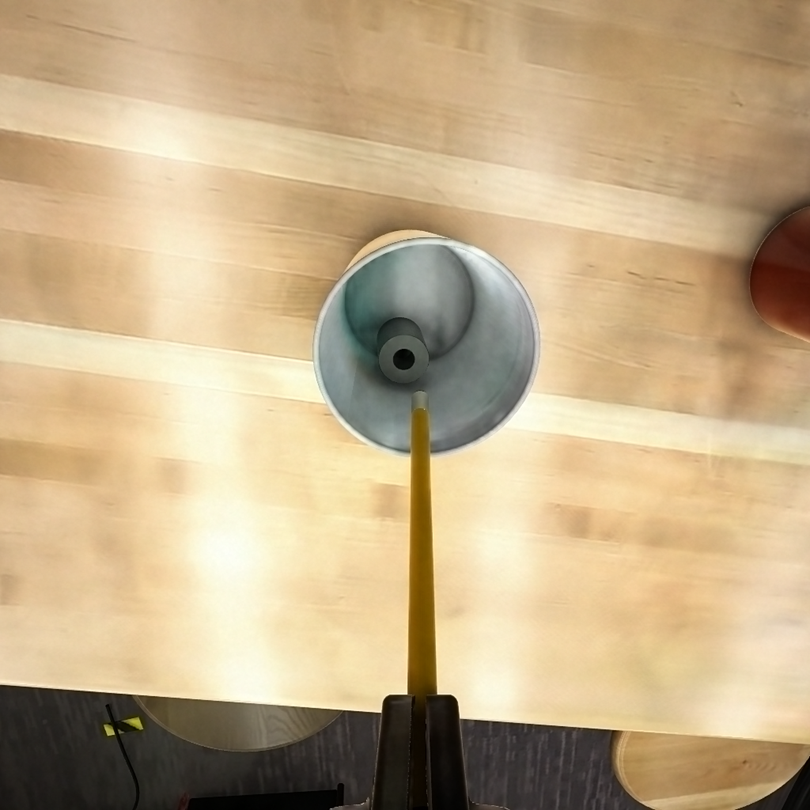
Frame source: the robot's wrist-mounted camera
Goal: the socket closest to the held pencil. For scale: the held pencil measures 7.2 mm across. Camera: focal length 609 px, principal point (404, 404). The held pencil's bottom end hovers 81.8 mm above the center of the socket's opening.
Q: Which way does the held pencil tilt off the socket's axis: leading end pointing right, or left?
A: Right

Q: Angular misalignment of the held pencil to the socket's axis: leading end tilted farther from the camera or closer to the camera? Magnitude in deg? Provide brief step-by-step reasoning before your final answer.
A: If it were straight, the held pencil would be seen about 21° from end-on
It's seen about 32° from end-on
Its tail end leans 32 - 21 = 11° farther from the camera, so its leading end points closer to the camera
Answer: Closer, 11 degrees

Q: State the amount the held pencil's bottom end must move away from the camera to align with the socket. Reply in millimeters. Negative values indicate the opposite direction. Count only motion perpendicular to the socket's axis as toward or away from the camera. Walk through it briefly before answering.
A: Leading end at (420, 395), socket at (403, 359)
Gap along the axis ≈ 81.8 mm
Pushed straight in, it lands at (407, 344)
Its miss has a component of 14.1 px closer to the camera
Scale that way ≈ 1.76 px/mm
Offset = 14.1 / 1.76 = 8.0 mm
Answer: 8.0

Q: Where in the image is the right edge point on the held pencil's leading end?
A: (427, 394)

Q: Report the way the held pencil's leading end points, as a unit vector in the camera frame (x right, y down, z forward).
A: [0.02, -0.54, 0.84]
